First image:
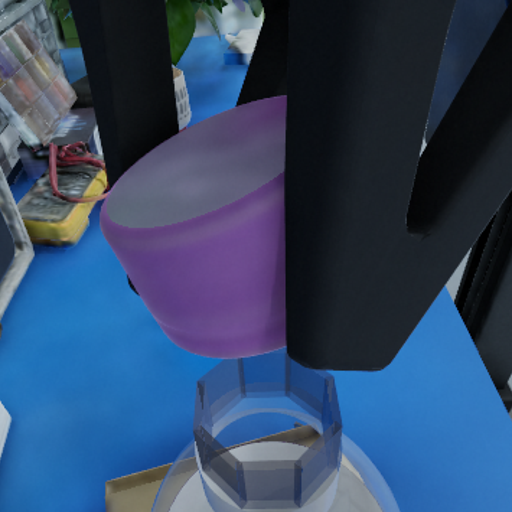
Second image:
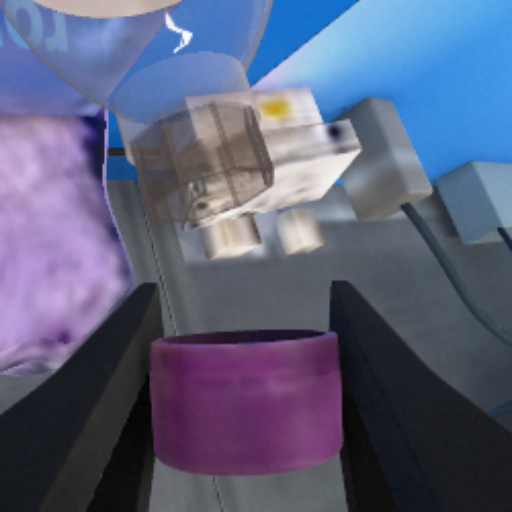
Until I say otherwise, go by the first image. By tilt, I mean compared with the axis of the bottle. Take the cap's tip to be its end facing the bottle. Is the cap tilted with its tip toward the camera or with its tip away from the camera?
It's tilted 3° with its tip toward the camera.
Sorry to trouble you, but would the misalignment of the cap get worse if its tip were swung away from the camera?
No
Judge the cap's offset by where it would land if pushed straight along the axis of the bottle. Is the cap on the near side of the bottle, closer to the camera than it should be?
No
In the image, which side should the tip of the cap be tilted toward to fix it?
Left
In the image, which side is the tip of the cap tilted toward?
Right
